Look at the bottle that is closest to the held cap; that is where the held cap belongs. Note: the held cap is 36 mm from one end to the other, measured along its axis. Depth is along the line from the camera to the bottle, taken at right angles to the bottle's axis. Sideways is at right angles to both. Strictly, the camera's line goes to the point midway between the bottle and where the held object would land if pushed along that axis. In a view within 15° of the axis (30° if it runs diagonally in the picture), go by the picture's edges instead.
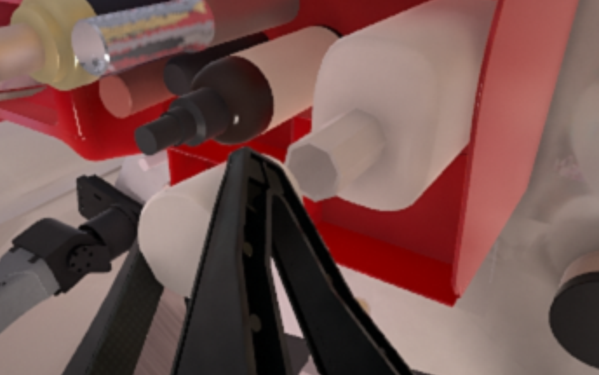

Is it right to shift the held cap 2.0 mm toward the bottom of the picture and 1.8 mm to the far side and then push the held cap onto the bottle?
Not yet. Tilt the held cap's tail end 2 degrees toward the bottom of the picture and 13 degrees to the far side, pivoting on its leading end. Then make that move, and guide it straight on.
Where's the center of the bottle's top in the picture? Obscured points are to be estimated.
(311, 170)
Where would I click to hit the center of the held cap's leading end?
(258, 200)
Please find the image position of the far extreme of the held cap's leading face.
(226, 223)
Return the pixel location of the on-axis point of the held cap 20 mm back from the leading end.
(220, 223)
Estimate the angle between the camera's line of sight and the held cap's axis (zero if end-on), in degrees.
32
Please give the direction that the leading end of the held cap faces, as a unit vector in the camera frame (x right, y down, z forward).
[0.45, -0.30, 0.84]
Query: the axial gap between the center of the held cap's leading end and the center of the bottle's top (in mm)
28.1
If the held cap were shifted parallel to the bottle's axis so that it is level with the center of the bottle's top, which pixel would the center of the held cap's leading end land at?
(311, 162)
